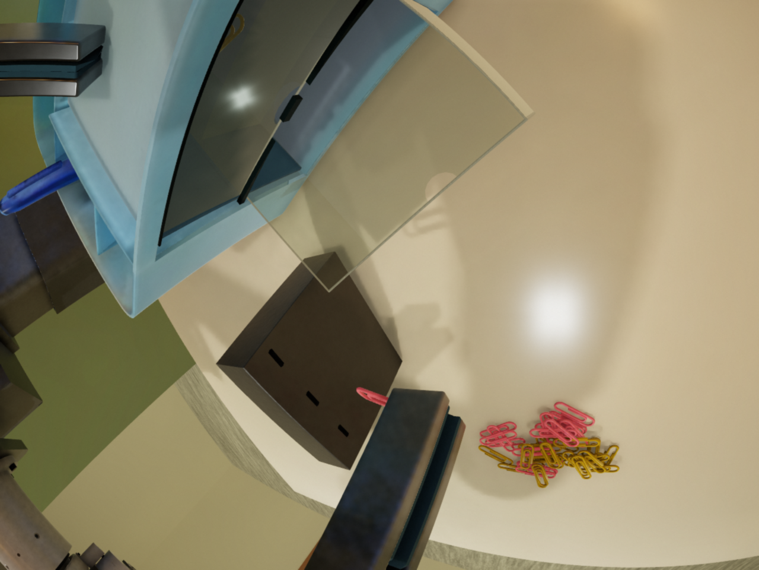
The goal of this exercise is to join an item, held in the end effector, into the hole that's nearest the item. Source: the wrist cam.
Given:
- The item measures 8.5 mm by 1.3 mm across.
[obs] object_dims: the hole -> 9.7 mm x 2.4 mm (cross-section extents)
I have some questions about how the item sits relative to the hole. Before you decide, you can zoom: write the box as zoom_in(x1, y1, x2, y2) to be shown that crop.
zoom_in(280, 320, 430, 470)
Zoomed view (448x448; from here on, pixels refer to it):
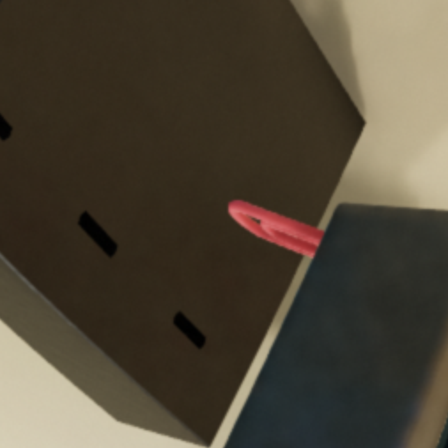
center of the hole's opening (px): (98, 234)
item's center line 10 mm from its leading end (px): (285, 232)
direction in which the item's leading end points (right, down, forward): [-0.71, -0.05, 0.70]
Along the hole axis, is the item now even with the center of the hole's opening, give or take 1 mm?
no
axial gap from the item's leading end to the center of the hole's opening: 2.42 cm
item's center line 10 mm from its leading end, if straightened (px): (293, 218)
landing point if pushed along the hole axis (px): (108, 198)
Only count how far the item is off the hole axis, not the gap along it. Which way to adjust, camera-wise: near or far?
Near.
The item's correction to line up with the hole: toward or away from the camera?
Toward
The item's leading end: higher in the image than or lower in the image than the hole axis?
higher
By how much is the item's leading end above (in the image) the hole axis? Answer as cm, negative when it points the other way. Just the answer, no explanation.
0.57
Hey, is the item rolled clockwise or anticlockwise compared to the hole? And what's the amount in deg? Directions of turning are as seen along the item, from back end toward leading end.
anticlockwise, 4 degrees
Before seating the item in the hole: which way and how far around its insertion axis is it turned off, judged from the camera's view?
counterclockwise 4°
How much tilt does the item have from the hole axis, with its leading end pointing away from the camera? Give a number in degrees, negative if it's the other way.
6
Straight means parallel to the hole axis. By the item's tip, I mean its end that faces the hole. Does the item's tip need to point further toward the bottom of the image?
Yes
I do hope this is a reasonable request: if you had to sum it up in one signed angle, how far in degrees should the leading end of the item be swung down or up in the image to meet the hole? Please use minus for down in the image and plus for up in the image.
-12°
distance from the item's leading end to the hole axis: 0.58 cm
